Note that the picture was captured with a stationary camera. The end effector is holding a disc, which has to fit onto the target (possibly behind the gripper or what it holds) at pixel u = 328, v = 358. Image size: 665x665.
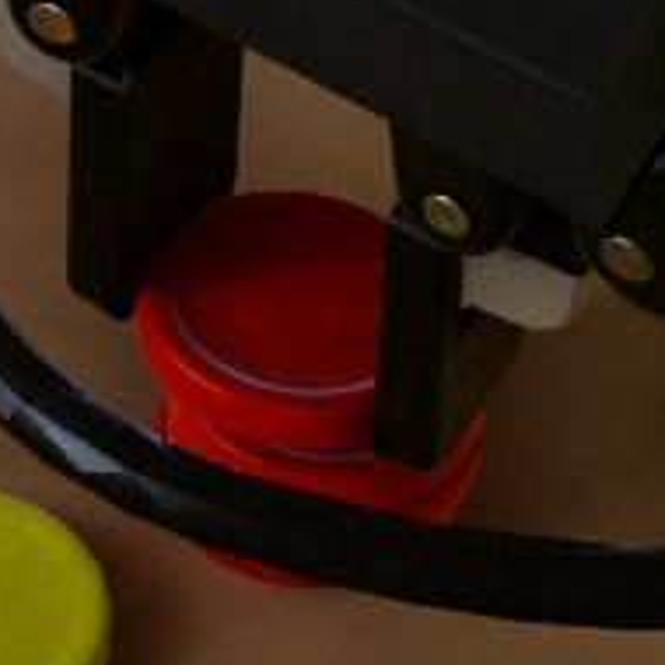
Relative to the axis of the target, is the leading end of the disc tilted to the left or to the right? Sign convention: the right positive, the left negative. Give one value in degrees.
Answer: -2
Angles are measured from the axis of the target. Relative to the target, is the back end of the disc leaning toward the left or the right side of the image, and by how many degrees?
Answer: Toward the right side, 2 degrees
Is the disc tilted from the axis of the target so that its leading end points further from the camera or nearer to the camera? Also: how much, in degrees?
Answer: nearer, 3°
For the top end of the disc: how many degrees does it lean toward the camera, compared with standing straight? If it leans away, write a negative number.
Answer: -3°
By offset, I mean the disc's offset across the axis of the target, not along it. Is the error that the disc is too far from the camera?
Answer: No
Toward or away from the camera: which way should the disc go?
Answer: Away from the camera
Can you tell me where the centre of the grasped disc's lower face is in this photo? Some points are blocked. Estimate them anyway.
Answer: (292, 337)
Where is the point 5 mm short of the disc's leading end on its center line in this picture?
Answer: (298, 301)
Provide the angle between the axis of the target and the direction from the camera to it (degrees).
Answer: 42°
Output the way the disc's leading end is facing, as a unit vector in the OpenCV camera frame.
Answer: [-0.07, 0.75, 0.66]
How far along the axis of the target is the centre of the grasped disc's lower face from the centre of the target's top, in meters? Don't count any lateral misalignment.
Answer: 0.007 m
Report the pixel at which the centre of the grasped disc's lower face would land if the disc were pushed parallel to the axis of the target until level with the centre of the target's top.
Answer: (288, 382)
